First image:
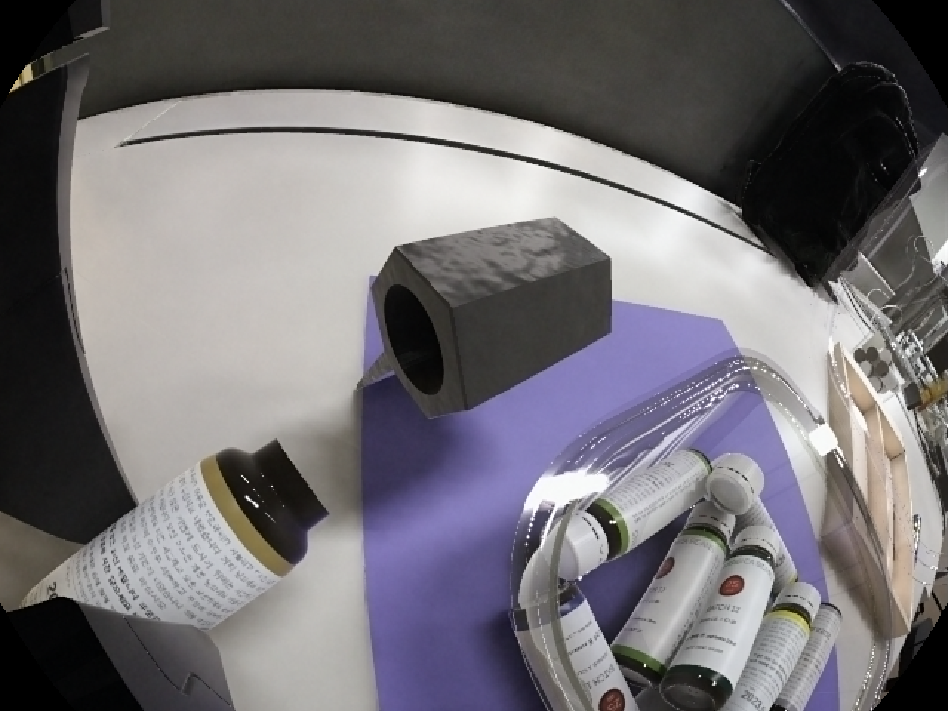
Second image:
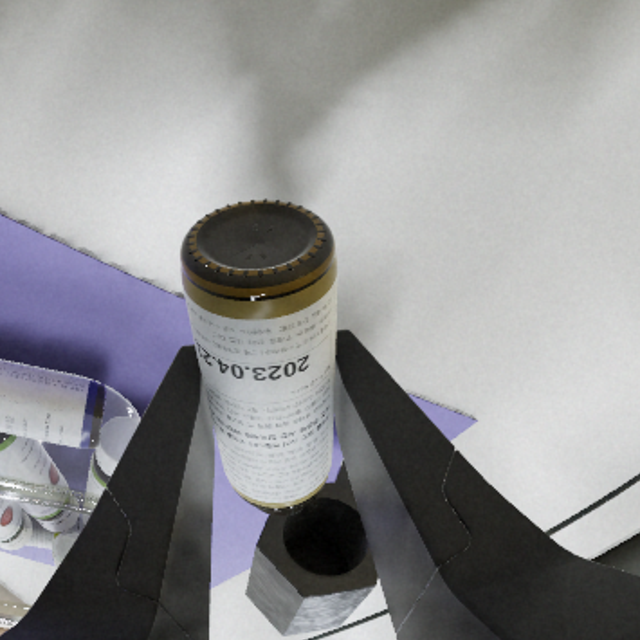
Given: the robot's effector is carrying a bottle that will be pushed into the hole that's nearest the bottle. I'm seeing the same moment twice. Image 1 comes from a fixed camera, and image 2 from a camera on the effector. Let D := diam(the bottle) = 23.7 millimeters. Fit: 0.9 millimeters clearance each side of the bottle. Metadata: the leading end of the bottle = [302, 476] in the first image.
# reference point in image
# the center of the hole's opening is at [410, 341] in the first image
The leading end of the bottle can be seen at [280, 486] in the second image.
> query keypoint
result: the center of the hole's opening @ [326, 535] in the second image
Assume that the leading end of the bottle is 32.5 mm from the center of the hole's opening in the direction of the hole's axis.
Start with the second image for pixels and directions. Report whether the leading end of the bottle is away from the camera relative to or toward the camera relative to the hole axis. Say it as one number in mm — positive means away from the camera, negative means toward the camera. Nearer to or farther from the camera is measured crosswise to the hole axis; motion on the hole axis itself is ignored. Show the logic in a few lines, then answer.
The second image: leading end at [280, 486], hole at [326, 535]
The first image: leading end at [302, 476], hole at [410, 341]
Let g be the gap along the axis, d the offset away from the second image's camera, and s the offset to the right in the second image
s ≈ -15.8 mm
In the second image it looks 6.1 mm out along the axis: 0.43 g + 0.89 d + 0.1 s = 6.1
In the first image it looks 26.3 mm out along the axis: 0.92 g + 0.39 d + 0.05 s = 26.3
Solving: g = 32.4 mm, d = -7.0 mm
Answer: -7.0

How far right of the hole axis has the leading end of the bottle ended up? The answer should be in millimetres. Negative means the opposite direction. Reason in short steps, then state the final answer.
Leading end at [280, 486], hole at [326, 535]
Gap along the axis ≈ 32.5 mm
Pushed straight in, it lands at [267, 538]
Its miss has a component of 55.1 px left
Scale that way ≈ 3.49 px/mm
Offset = 55.1 / 3.49 = 15.8 mm
Answer: -15.8

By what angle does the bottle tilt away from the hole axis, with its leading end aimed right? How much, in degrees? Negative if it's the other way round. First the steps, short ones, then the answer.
Leading end at [280, 486]
50 mm back along its center line: [264, 333]
If it were straight, that would be at [316, 342]
The difference has a component of 51.7 px left
At about 5.95 px/mm, that's 51.7 / 5.95 = 8.7 mm
Its tail end leans asin(8.7 / 50) = 10° that way, so its leading end points right
Answer: +10
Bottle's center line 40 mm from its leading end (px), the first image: [140, 591]
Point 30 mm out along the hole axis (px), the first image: [279, 392]
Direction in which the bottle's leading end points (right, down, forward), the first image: [0.69, -0.49, 0.54]
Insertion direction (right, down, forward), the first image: [0.78, -0.34, 0.52]
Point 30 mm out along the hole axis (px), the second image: [349, 488]
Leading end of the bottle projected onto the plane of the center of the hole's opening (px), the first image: [454, 403]

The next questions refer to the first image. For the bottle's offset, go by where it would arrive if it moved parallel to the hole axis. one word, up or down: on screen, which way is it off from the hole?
down
